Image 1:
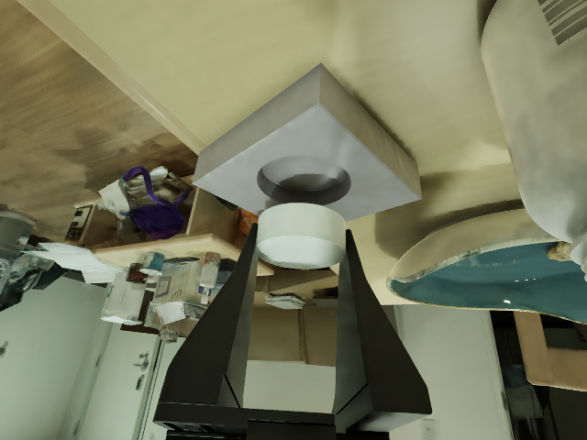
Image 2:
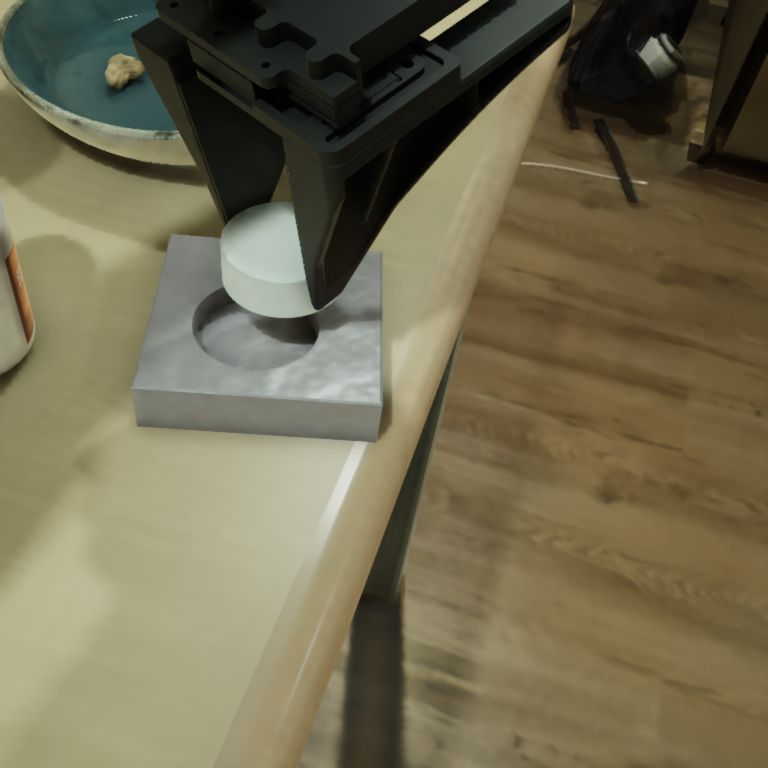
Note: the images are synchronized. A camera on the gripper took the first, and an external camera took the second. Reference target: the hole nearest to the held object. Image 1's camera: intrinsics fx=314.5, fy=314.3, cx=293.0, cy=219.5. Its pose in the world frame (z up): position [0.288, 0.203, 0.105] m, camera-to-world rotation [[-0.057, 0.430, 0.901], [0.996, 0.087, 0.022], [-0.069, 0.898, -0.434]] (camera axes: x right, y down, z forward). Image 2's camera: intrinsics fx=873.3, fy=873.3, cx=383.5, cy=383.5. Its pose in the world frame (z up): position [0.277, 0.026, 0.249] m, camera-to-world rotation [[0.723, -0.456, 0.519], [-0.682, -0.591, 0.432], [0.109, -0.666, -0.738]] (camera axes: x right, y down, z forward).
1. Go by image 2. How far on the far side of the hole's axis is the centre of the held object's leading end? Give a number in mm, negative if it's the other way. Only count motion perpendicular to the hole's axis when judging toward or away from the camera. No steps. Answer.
9
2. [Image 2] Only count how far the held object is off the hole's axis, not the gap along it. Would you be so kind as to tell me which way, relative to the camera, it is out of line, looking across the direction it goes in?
Away from the camera
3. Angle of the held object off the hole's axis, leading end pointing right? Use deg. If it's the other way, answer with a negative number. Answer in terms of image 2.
1.3
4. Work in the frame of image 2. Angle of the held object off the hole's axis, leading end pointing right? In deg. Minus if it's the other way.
1.3
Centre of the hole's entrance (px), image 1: [303, 184]
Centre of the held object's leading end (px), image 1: [301, 224]
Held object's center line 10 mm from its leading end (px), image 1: [300, 242]
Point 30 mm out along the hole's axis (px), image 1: [299, 240]
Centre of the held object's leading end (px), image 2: [284, 276]
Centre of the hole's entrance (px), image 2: [256, 323]
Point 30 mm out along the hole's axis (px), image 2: [256, 260]
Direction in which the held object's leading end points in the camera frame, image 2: [-0.09, 0.66, 0.74]
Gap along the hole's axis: 16 mm
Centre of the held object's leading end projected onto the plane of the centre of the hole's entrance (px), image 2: [283, 307]
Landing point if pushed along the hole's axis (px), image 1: [303, 197]
